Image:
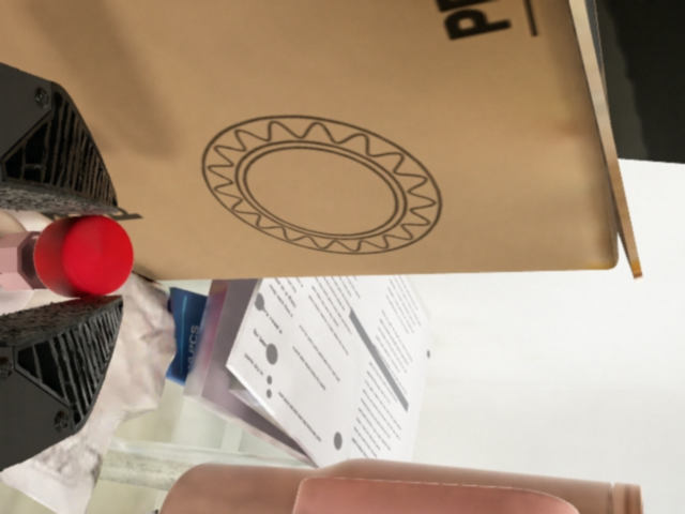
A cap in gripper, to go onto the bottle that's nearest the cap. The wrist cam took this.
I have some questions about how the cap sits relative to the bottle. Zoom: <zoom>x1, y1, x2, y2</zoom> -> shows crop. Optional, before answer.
<zoom>0, 150, 180, 330</zoom>
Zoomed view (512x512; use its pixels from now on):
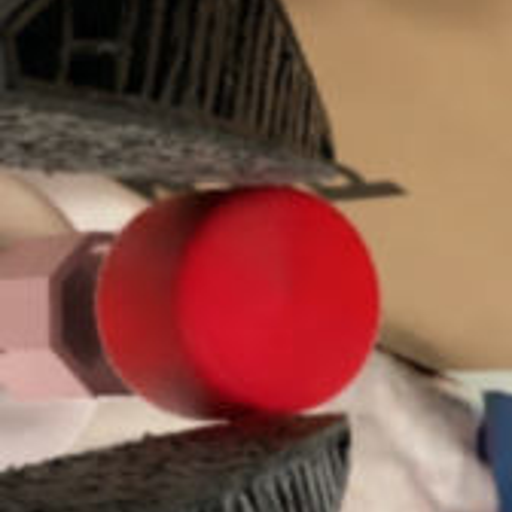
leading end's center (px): x=200, y=306
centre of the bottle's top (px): x=123, y=313
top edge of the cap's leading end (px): x=190, y=192
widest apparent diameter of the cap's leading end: 230 px
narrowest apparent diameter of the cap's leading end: 210 px
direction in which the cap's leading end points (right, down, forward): [-0.82, 0.05, 0.57]
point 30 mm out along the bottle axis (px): x=334, y=297
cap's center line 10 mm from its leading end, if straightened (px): x=271, y=301
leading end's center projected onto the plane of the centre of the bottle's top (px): x=125, y=312
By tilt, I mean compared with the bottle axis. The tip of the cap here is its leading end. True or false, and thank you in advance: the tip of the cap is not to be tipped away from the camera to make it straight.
True
